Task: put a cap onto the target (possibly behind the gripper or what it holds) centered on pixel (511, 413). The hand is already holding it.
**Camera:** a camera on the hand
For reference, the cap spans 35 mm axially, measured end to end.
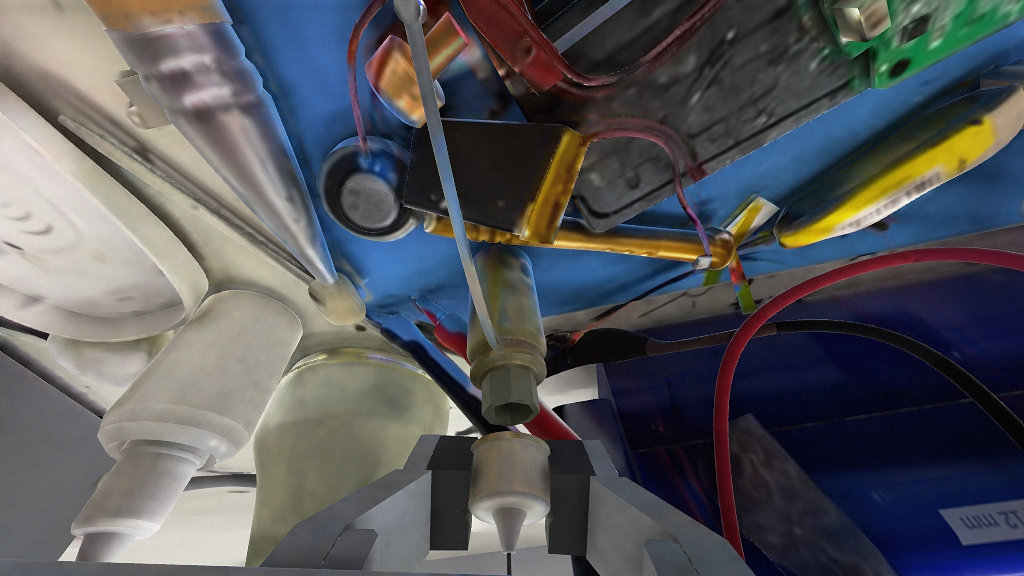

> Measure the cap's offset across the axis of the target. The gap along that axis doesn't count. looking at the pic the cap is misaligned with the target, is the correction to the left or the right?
to the right
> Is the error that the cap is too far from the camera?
Yes
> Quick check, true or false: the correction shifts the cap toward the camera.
True
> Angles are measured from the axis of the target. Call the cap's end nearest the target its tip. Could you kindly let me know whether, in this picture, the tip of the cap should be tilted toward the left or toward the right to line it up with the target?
The tip should be tilted toward the left.
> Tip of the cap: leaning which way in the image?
Right
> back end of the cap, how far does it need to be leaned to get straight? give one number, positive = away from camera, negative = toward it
+7°
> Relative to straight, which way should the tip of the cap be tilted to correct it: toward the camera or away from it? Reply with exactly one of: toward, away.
toward
